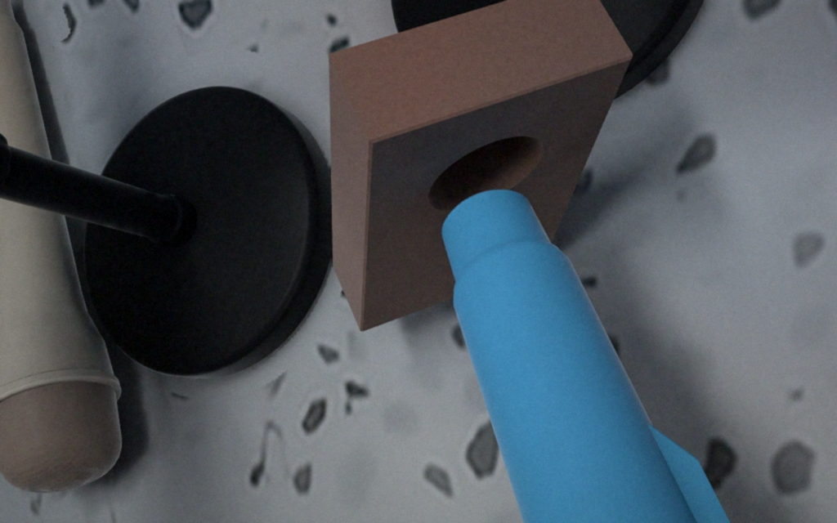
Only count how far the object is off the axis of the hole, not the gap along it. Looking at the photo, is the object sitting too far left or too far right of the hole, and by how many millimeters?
Too far left, 5 mm
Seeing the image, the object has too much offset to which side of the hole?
The left
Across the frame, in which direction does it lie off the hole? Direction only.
left
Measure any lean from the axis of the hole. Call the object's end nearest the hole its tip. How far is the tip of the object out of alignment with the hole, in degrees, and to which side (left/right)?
3 degrees, right
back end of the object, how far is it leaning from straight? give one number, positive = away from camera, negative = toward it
-16°
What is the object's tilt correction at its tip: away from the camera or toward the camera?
The tip needs 16° toward the camera.
